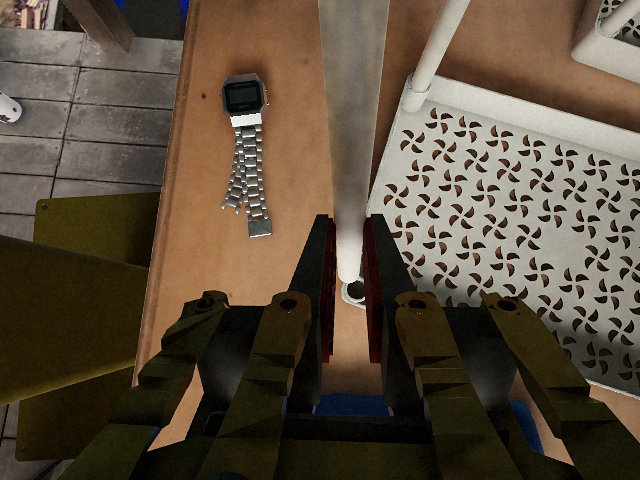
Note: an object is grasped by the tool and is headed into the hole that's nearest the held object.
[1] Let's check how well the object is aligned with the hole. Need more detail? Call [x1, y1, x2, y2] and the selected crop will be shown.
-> [300, 240, 400, 340]
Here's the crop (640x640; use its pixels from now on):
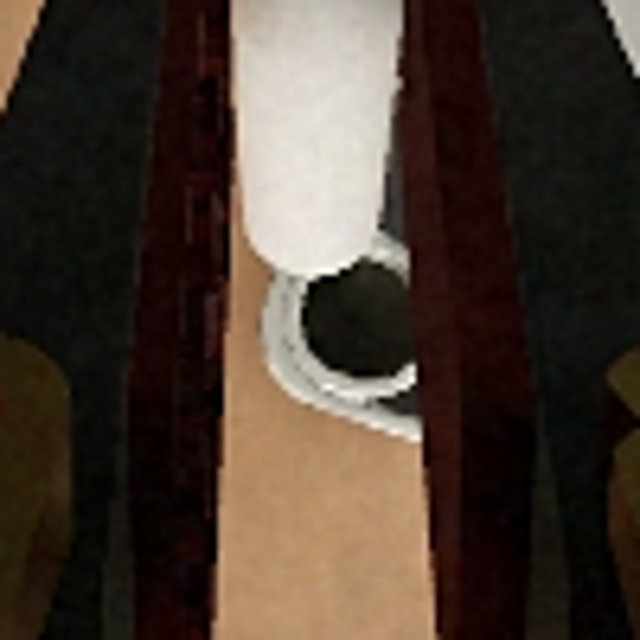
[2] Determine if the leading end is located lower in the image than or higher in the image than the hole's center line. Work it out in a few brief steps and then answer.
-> Leading end at [311, 211], hole at [364, 314]
Gap along the axis ≈ 20.8 mm
Pushed straight in, it lands at [295, 230]
Its miss has a component of 83.9 px toward the top of the picture
Scale that way ≈ 10.3 px/mm
Offset = 83.9 / 10.3 = 8.1 mm
=> Higher
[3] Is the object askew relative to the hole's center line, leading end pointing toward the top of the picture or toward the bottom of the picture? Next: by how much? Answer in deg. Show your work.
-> Leading end at [311, 211]
30 mm back along its center line: [313, 96]
If it were straight, that would be at [340, 175]
The difference has a component of 80.3 px toward the top of the picture
At about 12.94 px/mm, that's 80.3 / 12.94 = 6.2 mm
Its rear end leans asin(6.2 / 30) = 12° that way, so its leading end points toward the bottom of the picture
=> Down, 12°
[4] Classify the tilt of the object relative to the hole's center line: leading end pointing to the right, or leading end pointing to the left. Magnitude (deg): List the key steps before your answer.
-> Leading end at [311, 211]
30 mm back along its center line: [313, 96]
If it were straight, that would be at [340, 175]
The difference has a component of 25.2 px to the left
At about 13.01 px/mm, that's 25.2 / 13.01 = 1.9 mm
Its rear end leans asin(1.9 / 30) = 4° that way, so its leading end points to the right
=> Right, 4°
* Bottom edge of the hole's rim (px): [365, 379]
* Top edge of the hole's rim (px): [363, 249]
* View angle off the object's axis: 17°
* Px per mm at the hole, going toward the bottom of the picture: 10.4
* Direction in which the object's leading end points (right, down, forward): [0.07, 0.38, 0.92]
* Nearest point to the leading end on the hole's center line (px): [387, 303]
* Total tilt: 13°
